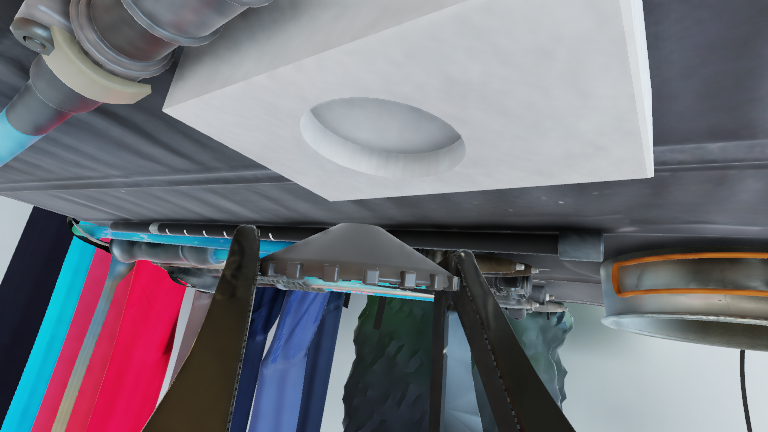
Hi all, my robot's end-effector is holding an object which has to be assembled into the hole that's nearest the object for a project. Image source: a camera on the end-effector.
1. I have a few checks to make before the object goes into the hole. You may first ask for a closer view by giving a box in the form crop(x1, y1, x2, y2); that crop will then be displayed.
crop(250, 0, 600, 350)
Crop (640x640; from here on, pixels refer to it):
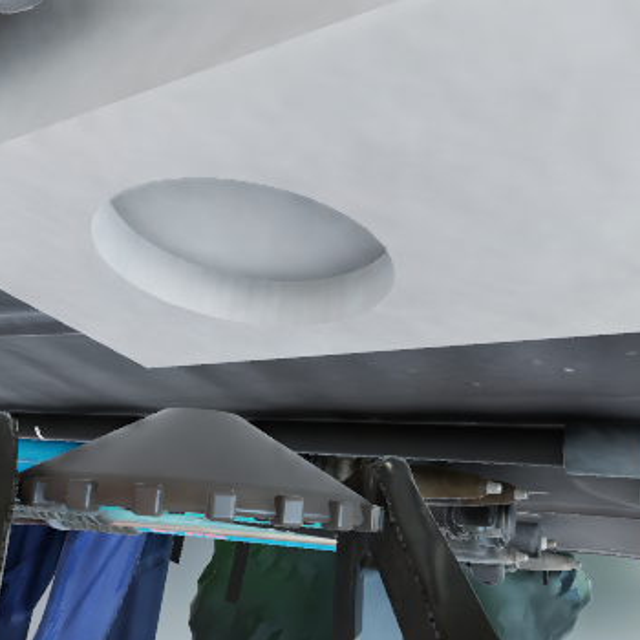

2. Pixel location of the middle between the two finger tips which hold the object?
x=199, y=448

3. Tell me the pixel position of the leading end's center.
x=201, y=413

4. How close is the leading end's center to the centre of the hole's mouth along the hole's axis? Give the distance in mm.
24.7 mm

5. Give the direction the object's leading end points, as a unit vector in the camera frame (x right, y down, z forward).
[0.08, -0.98, 0.16]

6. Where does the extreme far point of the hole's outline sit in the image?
x=230, y=320

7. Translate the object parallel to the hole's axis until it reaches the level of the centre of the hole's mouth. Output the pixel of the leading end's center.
x=229, y=262

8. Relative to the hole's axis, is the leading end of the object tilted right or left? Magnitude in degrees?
Left, 5°

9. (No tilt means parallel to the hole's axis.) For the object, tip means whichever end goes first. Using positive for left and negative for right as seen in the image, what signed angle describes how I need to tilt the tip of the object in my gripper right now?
-5°

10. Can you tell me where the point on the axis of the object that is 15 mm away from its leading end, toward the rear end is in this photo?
x=192, y=517

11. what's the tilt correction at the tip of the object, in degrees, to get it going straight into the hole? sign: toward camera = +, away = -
-7°

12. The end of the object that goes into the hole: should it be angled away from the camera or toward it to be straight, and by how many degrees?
Away from the camera, 7°

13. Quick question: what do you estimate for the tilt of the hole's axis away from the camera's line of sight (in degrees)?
64°

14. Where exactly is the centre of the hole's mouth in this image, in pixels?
x=241, y=265
